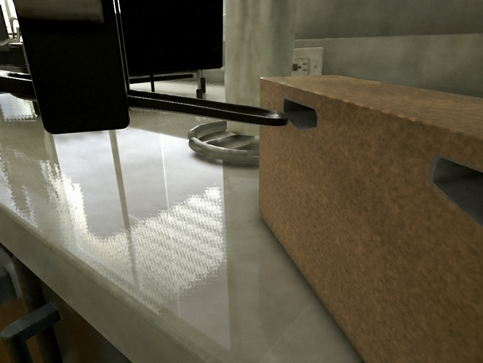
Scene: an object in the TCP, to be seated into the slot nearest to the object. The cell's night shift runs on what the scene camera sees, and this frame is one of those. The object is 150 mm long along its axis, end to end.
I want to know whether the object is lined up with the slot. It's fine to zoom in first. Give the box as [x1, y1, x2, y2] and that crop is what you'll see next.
[80, 20, 320, 260]
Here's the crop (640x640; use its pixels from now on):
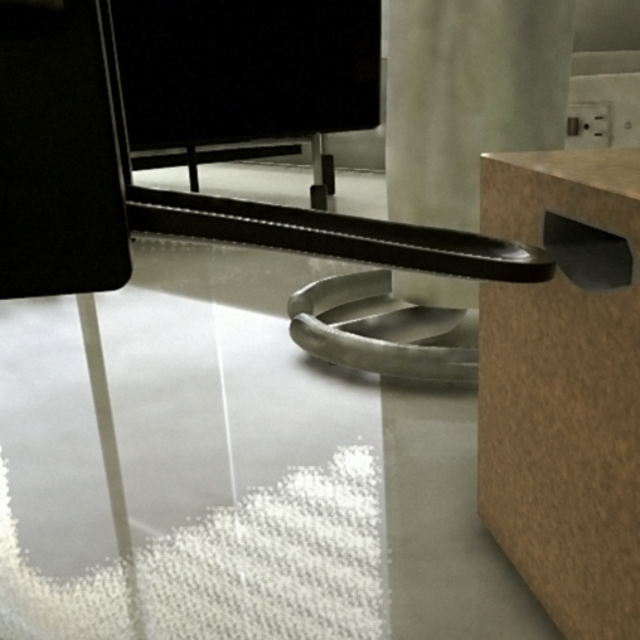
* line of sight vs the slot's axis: 65°
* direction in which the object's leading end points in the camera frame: [0.95, 0.01, 0.30]
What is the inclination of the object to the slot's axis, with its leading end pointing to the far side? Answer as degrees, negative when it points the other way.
+2
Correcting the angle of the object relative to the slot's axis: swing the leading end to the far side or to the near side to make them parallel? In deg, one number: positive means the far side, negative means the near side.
-2
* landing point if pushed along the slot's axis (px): (586, 258)
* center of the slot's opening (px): (583, 256)
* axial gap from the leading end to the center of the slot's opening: 5.5 mm
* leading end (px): (548, 261)
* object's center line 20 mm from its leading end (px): (406, 250)
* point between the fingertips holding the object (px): (42, 267)
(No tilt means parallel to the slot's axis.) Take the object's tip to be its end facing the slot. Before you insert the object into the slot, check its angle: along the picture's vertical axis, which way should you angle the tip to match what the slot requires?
Up
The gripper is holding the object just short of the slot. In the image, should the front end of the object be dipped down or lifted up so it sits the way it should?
up
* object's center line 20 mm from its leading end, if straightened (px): (404, 271)
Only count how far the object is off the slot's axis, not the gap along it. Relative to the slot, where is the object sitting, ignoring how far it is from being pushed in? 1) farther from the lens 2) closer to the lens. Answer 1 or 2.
2
